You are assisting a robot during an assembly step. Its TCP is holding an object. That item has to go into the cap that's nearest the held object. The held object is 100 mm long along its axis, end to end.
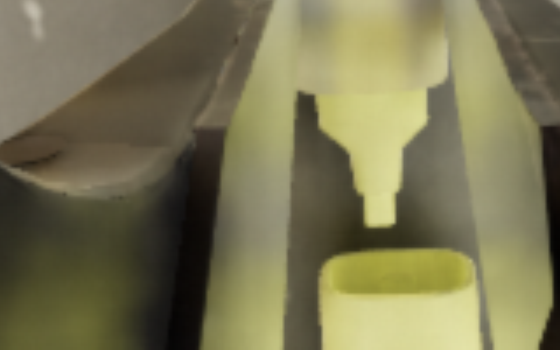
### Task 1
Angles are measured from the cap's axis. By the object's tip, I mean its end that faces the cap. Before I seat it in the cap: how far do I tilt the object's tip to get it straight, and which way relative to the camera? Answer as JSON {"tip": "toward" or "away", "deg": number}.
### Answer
{"tip": "toward", "deg": 9}

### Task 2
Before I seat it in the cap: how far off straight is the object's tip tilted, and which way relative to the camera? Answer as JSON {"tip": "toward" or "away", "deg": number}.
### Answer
{"tip": "away", "deg": 9}

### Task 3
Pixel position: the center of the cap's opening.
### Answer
(397, 272)

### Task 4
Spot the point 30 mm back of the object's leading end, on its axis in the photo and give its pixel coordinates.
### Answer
(366, 24)

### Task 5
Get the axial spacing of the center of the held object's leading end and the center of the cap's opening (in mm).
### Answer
7.9 mm

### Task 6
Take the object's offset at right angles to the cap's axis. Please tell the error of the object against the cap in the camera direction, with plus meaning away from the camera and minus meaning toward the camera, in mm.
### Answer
-2.2 mm

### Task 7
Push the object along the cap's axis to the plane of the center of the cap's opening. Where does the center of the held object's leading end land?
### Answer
(383, 280)

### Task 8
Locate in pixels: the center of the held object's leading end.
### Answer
(380, 223)
